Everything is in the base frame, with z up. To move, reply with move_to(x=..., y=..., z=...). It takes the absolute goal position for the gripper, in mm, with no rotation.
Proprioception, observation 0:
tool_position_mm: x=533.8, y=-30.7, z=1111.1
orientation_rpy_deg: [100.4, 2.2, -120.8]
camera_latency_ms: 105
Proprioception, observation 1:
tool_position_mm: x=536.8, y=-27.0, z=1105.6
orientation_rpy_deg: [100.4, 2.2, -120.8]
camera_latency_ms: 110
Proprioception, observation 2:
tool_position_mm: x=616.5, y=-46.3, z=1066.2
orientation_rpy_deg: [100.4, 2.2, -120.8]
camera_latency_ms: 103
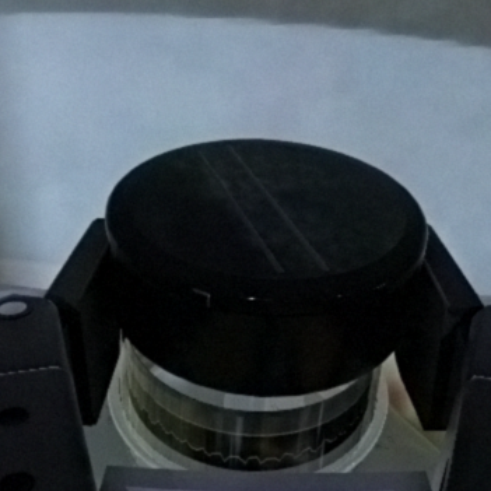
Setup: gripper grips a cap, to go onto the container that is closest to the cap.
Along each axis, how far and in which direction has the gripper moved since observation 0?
x=82.7, y=-15.6, z=-44.9
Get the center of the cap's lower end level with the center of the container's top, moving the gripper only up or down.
move_to(x=616.5, y=-46.3, z=1063.1)
